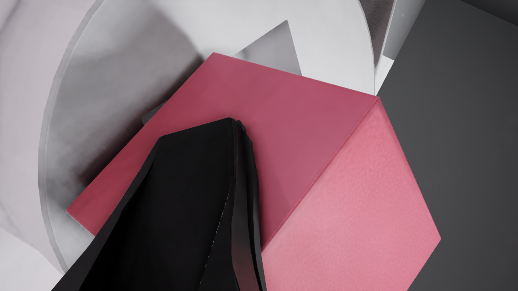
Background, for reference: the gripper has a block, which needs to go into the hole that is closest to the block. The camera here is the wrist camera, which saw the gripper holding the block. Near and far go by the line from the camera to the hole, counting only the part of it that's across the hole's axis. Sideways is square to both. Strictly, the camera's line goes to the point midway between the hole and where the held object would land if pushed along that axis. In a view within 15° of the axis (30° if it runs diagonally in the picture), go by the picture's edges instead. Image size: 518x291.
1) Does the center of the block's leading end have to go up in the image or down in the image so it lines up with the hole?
Up

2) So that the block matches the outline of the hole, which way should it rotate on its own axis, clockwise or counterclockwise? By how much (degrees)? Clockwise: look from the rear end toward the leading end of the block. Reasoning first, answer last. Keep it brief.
Across its leading end, its midline runs from (131, 265) to (258, 117)
Matched to the hole, that would run from (118, 250) to (266, 134)
So it's rolled about 14° counterclockwise
=> Clockwise, 14°

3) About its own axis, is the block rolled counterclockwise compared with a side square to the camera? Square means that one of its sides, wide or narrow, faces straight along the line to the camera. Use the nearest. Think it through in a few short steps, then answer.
Across its leading end, its midline runs from (131, 265) to (258, 117)
Square to the camera, that would run from (148, 275) to (245, 104)
So it's rolled about 15° clockwise
=> No

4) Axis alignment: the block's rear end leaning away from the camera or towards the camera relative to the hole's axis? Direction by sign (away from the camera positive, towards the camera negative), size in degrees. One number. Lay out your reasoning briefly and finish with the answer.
If it were straight, the block would be seen about 42° from end-on
It's seen about 41° from end-on
Its rear end leans 42 - 41 = 1° towards the camera, so its leading end points away from the camera
=> -1

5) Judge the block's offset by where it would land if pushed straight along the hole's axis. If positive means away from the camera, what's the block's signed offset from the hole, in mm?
-18.0 mm

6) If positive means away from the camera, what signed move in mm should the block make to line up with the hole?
+18.0 mm

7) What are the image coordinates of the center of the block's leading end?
(198, 188)

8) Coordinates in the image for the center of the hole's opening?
(247, 142)

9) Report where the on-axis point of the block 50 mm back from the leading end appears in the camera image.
(316, 253)

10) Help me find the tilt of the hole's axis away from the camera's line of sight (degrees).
45°

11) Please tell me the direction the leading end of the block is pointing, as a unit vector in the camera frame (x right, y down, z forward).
[-0.66, -0.27, 0.71]

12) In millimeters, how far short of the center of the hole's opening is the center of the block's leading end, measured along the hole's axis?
7.3 mm

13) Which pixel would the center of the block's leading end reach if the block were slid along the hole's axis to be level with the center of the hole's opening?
(184, 180)

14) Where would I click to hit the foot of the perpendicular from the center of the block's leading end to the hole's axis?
(261, 147)
